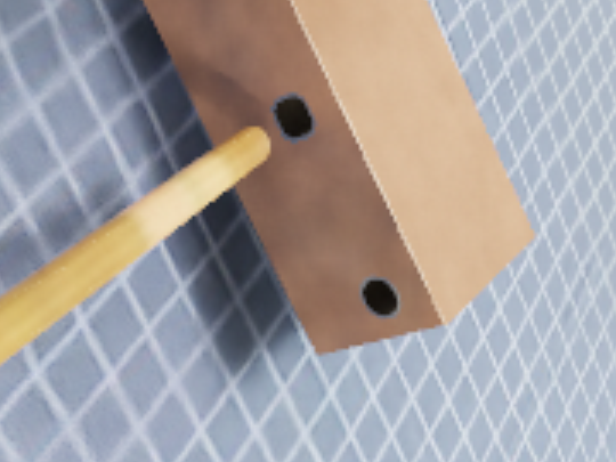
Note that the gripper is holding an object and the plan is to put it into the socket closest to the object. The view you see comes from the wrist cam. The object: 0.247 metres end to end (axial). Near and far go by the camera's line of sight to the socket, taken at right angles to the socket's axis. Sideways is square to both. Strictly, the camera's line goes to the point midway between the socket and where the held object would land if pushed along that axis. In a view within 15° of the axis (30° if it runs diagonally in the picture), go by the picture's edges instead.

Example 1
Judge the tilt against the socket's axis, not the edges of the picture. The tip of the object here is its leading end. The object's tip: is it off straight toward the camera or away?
Away, by 16°.
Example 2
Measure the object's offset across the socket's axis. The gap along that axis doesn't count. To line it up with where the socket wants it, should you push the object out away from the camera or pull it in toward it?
Pull in
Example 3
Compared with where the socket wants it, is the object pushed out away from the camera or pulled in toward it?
Pushed out
